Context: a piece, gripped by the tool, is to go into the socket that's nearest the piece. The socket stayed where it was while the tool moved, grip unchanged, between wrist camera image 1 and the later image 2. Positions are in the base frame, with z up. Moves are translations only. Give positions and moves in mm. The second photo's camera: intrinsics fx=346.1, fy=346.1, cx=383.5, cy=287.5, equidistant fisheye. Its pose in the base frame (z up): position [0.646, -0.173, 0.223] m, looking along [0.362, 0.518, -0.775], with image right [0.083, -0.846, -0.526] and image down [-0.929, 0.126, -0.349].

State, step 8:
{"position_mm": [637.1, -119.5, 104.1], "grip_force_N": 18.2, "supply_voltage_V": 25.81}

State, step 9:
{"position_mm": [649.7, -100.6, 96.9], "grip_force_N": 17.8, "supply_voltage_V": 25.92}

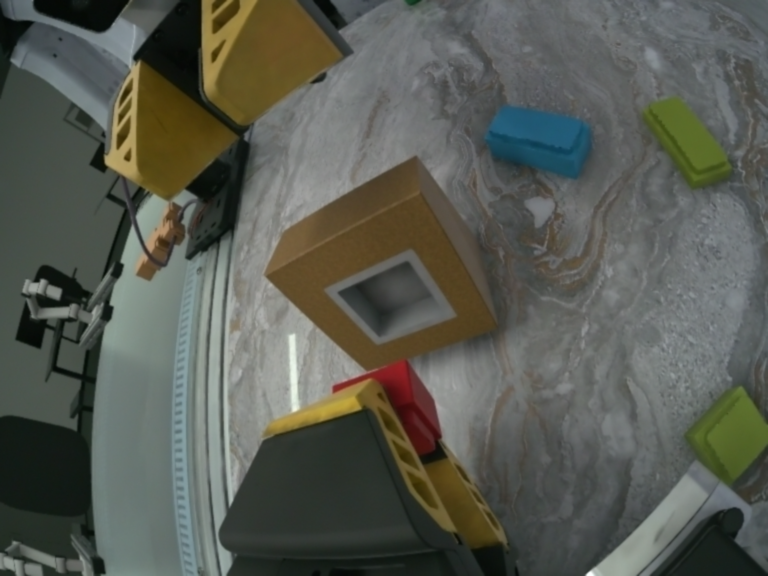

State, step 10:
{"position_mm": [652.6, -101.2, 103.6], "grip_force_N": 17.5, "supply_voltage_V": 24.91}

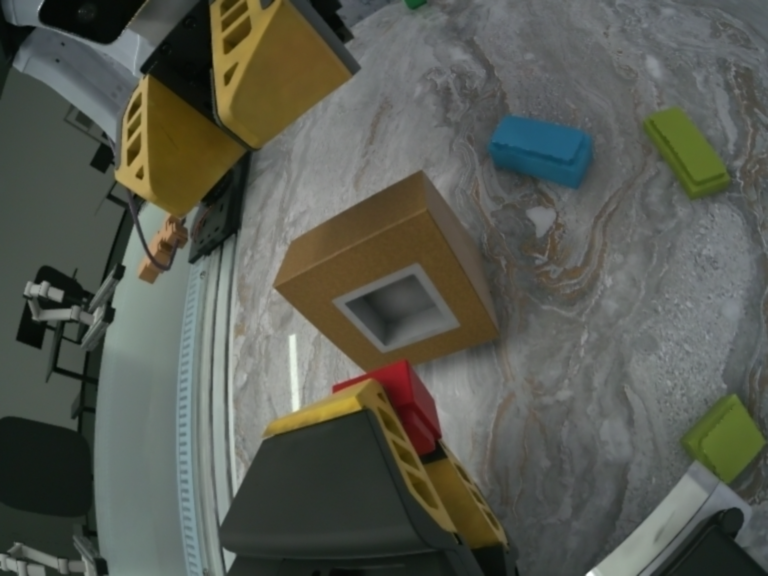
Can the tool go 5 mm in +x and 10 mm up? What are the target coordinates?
[657.6, -101.2, 113.6]

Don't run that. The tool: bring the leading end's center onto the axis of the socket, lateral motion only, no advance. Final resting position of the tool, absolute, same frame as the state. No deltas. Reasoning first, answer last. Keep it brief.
Now at [652.6, -101.2, 103.6]
Move by [3.6, -6.9, 3.9]
x: 652.6 + 3.6 = 656.2
y: -101.2 - 6.9 = -108.1
z: 103.6 + 3.9 = 107.5
=> [656.2, -108.1, 107.5]
